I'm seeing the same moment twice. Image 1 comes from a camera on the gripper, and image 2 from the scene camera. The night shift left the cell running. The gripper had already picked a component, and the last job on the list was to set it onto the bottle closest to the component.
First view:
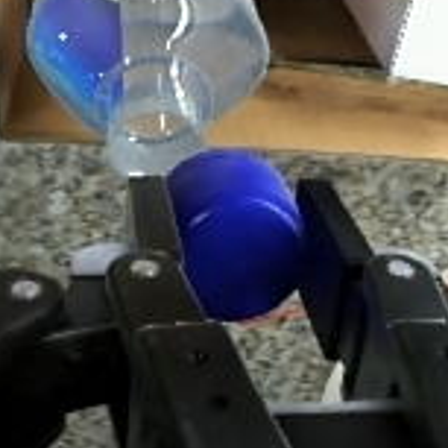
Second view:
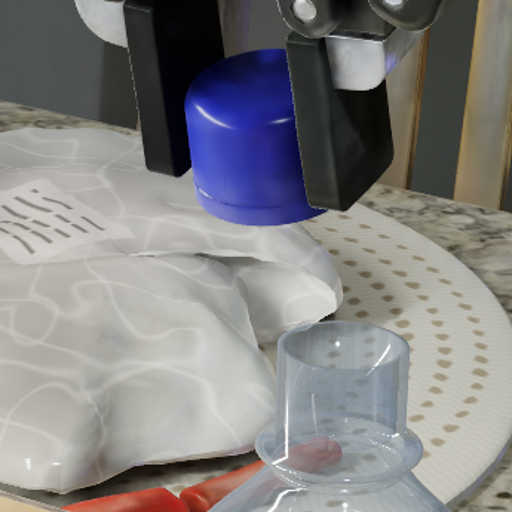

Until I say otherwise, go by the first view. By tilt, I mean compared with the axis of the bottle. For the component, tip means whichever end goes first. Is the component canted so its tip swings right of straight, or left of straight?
Left
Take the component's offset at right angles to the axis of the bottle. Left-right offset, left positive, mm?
-13 mm
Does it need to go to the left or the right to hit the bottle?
left
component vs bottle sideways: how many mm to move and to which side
13 mm, left
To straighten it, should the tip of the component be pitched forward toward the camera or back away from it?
The tip should be pitched forward toward the camera.
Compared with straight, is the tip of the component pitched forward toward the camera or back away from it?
The tip is pitched back away from the camera.
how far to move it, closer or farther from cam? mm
farther, 5 mm
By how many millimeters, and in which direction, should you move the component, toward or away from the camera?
5 mm away from the camera
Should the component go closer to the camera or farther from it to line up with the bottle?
Farther
